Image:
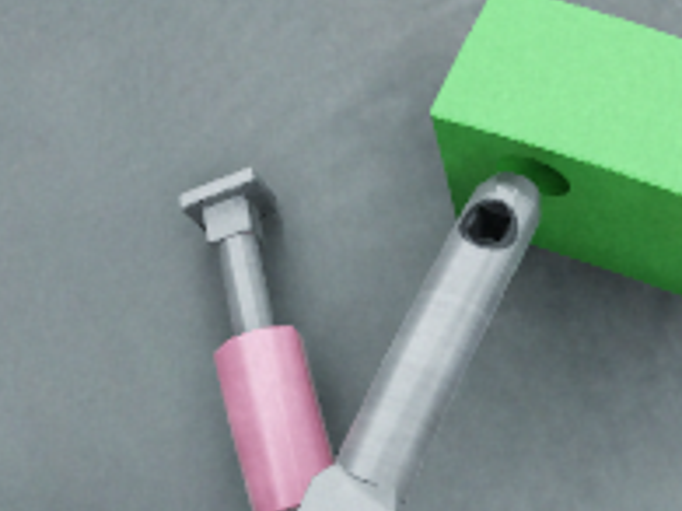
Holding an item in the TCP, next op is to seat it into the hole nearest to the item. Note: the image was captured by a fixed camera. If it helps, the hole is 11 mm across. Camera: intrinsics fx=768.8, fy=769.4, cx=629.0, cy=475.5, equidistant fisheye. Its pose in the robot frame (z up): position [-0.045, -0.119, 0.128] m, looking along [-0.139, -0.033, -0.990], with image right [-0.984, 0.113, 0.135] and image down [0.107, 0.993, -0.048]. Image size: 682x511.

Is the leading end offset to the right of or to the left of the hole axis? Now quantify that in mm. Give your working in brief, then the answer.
Leading end at (517, 186), hole at (532, 176)
Gap along the axis ≈ 1.8 mm
Pushed straight in, it lands at (522, 175)
Its miss has a component of 9.6 px left
Scale that way ≈ 7.13 px/mm
Offset = 9.6 / 7.13 = 1.3 mm
Answer: 1.3 mm left
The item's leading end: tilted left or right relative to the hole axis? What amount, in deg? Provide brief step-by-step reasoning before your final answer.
Leading end at (517, 186)
30 mm back along its center line: (421, 372)
If it were straight, that would be at (439, 386)
The difference has a component of 21.3 px left
At about 7.7 px/mm, that's 21.3 / 7.7 = 2.8 mm
Its rear end leans asin(2.8 / 30) = 5° that way, so its leading end points right
Answer: 5 deg right
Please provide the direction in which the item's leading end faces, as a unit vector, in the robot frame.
[-0.48, -0.87, -0.15]
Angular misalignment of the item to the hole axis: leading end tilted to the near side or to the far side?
far side
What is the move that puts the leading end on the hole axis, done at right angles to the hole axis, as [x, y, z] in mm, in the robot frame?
[-1.4, 0.6, 0.9]
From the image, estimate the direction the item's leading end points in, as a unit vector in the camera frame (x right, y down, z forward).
[0.35, -0.90, 0.24]
